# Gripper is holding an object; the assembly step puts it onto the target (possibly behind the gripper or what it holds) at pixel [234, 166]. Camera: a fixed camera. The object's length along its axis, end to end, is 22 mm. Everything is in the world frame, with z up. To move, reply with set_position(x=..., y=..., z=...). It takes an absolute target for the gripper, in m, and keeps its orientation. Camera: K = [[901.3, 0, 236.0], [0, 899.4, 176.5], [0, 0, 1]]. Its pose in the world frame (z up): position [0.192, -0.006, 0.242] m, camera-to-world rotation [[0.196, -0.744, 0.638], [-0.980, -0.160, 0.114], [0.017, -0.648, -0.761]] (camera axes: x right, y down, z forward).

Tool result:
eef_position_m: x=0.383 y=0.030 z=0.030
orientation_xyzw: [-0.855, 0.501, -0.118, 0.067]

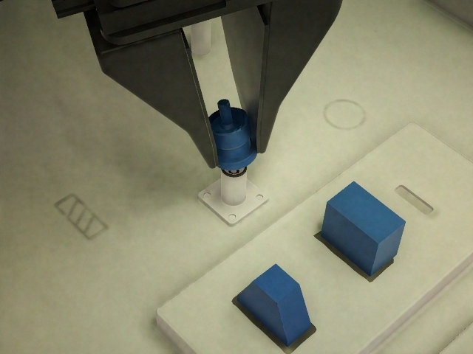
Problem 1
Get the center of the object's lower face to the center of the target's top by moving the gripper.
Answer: set_position(x=0.381, y=0.030, z=0.027)
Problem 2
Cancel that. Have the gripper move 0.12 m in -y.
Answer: set_position(x=0.383, y=-0.090, z=0.030)
